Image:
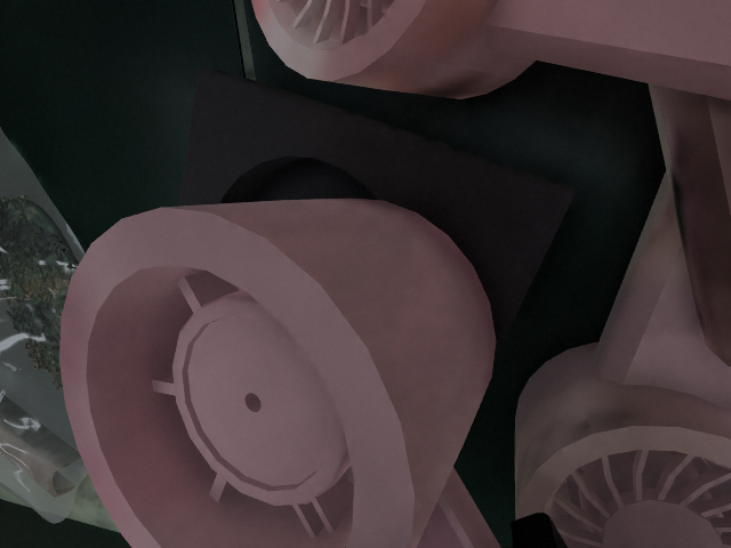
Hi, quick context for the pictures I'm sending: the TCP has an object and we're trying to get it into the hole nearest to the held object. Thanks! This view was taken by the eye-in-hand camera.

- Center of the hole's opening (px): [299, 268]
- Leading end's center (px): [361, 330]
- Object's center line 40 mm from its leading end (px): [239, 411]
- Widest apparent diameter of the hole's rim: 220 px
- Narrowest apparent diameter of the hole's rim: 187 px
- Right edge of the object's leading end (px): [495, 355]
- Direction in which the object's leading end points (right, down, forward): [0.45, -0.19, 0.88]
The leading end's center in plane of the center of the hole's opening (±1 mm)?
No
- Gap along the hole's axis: 21.0 mm
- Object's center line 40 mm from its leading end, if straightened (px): [266, 431]
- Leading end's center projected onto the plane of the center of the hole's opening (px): [388, 301]
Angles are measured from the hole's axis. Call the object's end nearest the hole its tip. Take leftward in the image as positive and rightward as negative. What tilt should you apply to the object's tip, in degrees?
7°
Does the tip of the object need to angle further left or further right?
Further left
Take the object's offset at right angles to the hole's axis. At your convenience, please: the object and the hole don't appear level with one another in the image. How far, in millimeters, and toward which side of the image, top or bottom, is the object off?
Toward the bottom, 6.9 mm
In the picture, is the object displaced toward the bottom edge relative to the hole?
Yes
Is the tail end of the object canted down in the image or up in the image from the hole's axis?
Up
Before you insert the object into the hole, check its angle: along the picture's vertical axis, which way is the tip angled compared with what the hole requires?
Down
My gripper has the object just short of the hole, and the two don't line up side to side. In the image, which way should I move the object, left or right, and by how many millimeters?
Left, 27.3 mm
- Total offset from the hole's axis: 28.1 mm
